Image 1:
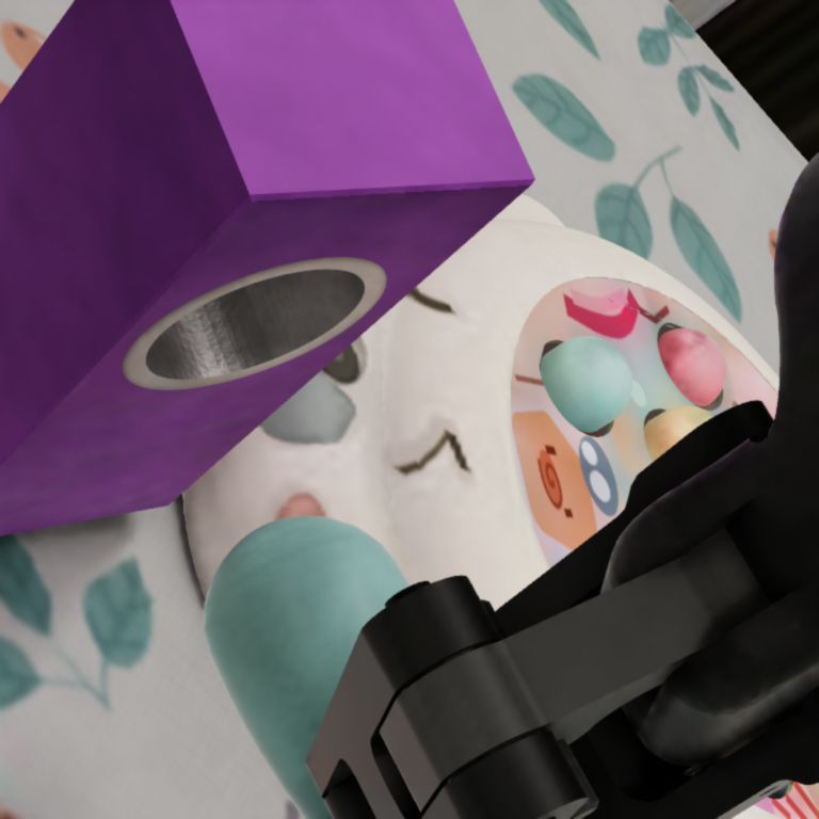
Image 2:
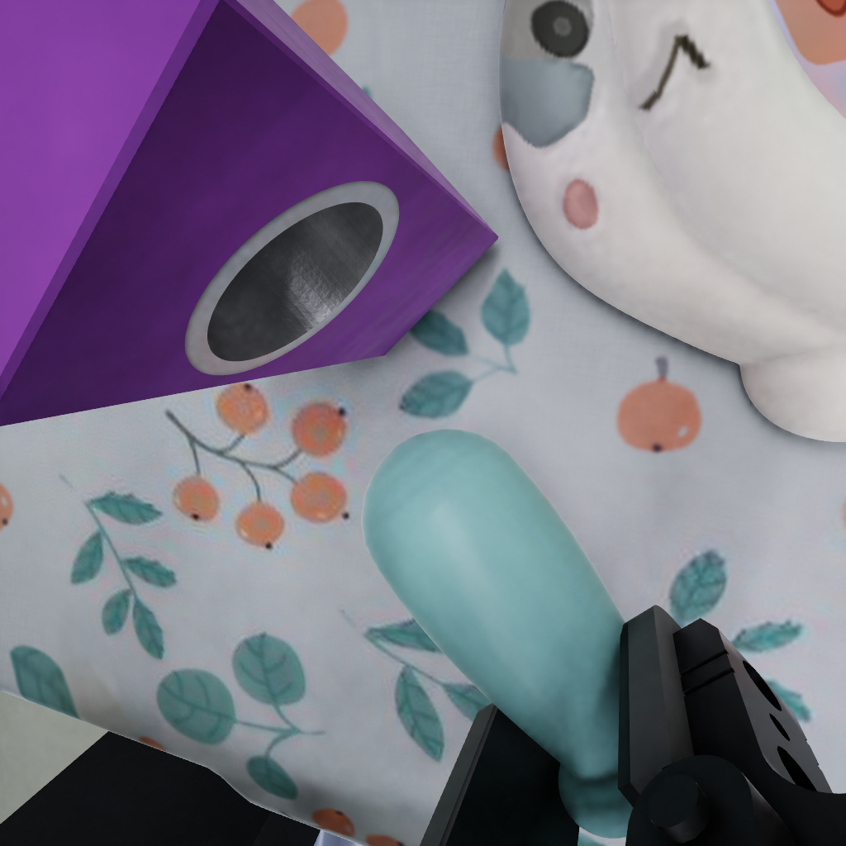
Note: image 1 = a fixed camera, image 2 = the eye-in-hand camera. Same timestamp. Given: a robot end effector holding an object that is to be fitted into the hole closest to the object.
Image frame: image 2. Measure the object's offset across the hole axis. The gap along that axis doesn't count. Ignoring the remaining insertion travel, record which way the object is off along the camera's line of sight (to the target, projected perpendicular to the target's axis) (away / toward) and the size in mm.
Away, 9 mm
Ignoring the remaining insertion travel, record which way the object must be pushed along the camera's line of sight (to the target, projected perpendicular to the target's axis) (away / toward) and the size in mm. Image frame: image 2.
Toward, 9 mm
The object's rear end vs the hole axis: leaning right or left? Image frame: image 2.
left
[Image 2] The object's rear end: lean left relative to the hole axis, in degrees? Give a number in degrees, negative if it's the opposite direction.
2
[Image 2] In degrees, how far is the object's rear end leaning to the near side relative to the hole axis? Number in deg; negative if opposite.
8
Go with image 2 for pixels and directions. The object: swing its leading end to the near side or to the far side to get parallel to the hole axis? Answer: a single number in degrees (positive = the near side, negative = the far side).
8
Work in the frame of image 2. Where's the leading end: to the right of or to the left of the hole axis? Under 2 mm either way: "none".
left
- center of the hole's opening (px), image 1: (256, 326)
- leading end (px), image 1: (263, 530)
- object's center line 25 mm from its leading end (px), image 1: (333, 666)
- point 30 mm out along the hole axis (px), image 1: (322, 489)
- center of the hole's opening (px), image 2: (301, 289)
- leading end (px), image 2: (396, 447)
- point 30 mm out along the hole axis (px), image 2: (407, 412)
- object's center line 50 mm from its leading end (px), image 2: (564, 664)
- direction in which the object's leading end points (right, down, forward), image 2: [-0.61, -0.77, 0.19]
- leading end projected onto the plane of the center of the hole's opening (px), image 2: (291, 324)
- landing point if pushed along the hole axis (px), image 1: (192, 348)
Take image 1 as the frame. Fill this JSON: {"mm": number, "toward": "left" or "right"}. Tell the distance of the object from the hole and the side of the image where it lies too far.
{"mm": 11, "toward": "left"}
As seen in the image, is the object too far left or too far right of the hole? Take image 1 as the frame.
Too far left
